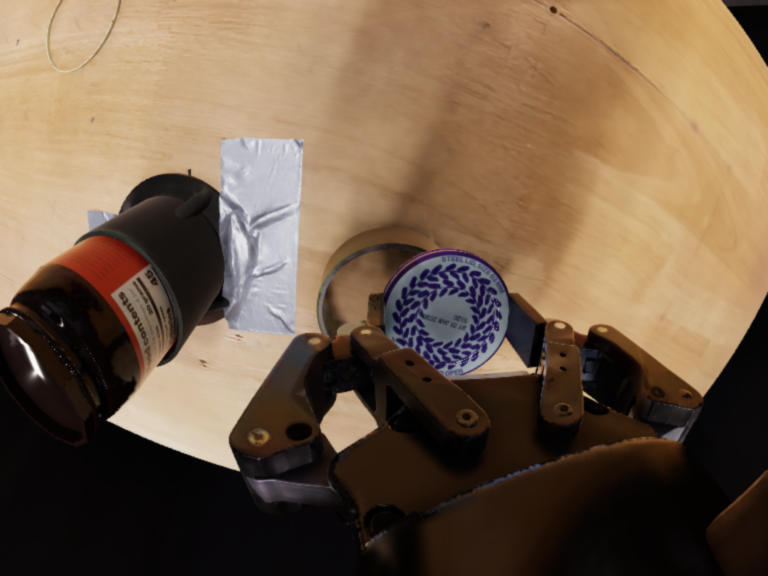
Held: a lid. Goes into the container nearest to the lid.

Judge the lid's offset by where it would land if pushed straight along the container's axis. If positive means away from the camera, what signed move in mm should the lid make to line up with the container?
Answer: +4.1 mm
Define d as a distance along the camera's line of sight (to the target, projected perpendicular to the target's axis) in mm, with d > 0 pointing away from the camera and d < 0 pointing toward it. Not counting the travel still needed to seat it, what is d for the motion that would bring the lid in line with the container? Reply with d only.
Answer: 4.1
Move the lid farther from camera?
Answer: Yes
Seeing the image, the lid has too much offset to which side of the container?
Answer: The right
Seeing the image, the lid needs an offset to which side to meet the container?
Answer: The left
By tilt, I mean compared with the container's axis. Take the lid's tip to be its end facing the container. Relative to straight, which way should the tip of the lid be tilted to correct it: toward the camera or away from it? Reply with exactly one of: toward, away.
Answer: toward
